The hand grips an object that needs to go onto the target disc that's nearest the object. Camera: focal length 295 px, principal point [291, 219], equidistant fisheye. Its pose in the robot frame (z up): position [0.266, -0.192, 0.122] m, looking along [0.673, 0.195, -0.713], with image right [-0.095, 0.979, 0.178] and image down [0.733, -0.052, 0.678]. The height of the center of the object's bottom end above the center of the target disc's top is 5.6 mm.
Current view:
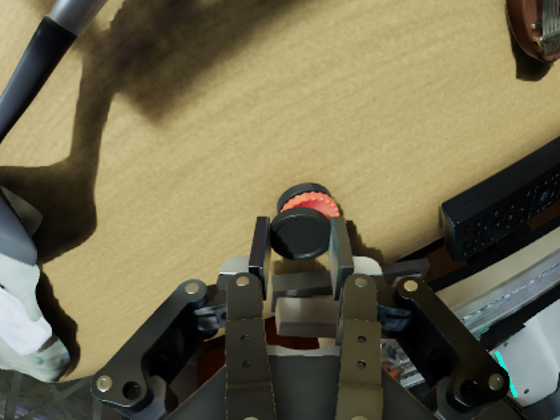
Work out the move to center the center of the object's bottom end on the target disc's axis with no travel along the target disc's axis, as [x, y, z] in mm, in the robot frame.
[-0.1, 6.6, 0.0]
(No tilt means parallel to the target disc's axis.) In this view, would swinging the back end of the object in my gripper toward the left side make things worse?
Yes
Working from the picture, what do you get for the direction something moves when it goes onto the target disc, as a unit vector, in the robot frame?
[0.00, 0.00, -1.00]
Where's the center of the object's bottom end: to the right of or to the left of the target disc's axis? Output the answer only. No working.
Left
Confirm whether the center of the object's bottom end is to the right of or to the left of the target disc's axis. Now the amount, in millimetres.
6.3 mm left
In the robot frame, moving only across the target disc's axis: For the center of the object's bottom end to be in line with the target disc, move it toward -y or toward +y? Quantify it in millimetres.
6.6 mm +y
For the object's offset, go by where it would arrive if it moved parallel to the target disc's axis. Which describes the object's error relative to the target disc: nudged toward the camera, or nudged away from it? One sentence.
It's nudged toward the camera.
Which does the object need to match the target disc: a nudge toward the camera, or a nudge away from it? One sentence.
It needs a nudge away from the camera.
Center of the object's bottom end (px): [300, 230]
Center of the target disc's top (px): [310, 222]
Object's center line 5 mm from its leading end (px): [300, 237]
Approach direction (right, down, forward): [-0.18, -0.68, 0.71]
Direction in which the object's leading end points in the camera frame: [0.02, -0.65, 0.76]
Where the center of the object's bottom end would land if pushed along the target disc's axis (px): [298, 223]
